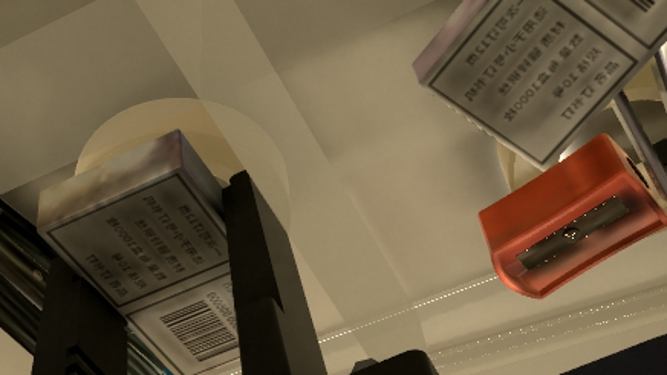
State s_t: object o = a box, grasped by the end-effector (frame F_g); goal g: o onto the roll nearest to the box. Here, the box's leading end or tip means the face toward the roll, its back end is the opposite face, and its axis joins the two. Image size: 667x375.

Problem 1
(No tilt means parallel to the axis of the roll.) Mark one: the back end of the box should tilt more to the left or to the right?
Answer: left
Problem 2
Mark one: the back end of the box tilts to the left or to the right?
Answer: right
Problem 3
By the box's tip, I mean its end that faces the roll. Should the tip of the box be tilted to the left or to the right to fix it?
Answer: The tip should be tilted to the right.
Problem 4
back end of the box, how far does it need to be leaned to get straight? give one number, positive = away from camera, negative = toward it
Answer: -3.5°
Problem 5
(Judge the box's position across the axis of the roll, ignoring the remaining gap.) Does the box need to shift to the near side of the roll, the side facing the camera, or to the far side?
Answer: far
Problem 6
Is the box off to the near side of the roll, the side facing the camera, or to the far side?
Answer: near
